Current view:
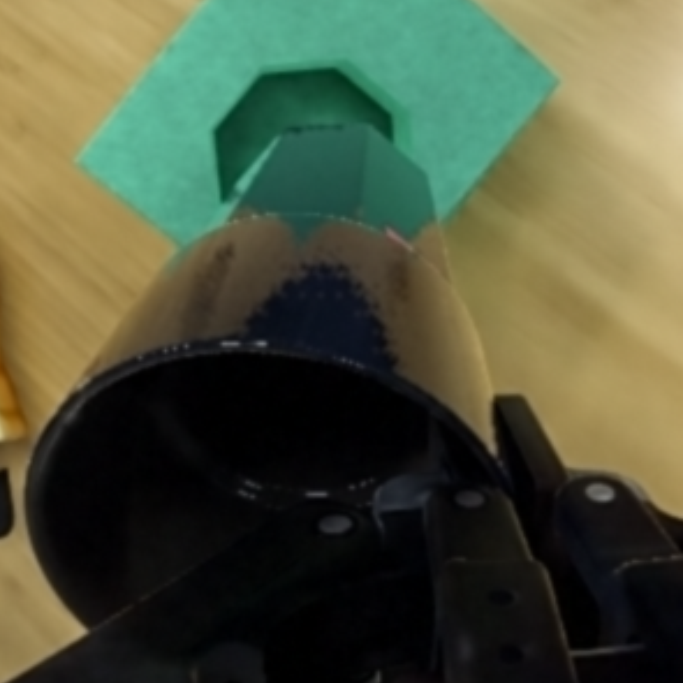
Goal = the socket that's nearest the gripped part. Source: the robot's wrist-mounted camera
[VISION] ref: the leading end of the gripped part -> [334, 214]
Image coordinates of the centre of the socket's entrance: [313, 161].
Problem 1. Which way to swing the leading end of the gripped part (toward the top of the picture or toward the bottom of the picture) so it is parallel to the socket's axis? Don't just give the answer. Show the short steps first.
Leading end at [334, 214]
50 mm back along its center line: [317, 303]
If it were straight, that would be at [355, 233]
The difference has a component of 71.8 px toward the bottom of the picture
At about 4.53 px/mm, that's 71.8 / 4.53 = 15.8 mm
Its back end leans asin(15.8 / 50) = 18° that way, so its leading end points toward the top of the picture
So: Down
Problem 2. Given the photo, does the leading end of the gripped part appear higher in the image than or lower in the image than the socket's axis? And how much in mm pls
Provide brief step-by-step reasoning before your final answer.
Leading end at [334, 214], socket at [313, 161]
Gap along the axis ≈ 27.4 mm
Pushed straight in, it lands at [326, 206]
Its miss has a component of 44.4 px toward the bottom of the picture
Scale that way ≈ 3.36 px/mm
Offset = 44.4 / 3.36 = 13.2 mm
So: Lower, 13.2 mm
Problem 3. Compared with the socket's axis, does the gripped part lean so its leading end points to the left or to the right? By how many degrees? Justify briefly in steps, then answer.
Leading end at [334, 214]
50 mm back along its center line: [317, 303]
If it were straight, that would be at [355, 233]
The difference has a component of 36.3 px to the left
At about 4.57 px/mm, that's 36.3 / 4.57 = 7.9 mm
Its back end leans asin(7.9 / 50) = 9° that way, so its leading end points to the right
So: Right, 9 degrees
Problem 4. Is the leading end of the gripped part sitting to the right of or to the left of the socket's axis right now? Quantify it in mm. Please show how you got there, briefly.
Leading end at [334, 214], socket at [313, 161]
Gap along the axis ≈ 27.4 mm
Pushed straight in, it lands at [326, 206]
Its miss has a component of 13.6 px to the right
Scale that way ≈ 3.38 px/mm
Offset = 13.6 / 3.38 = 4.0 mm
So: Right, 4.0 mm
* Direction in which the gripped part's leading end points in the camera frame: [0.09, -0.52, 0.85]
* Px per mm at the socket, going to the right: 3.4
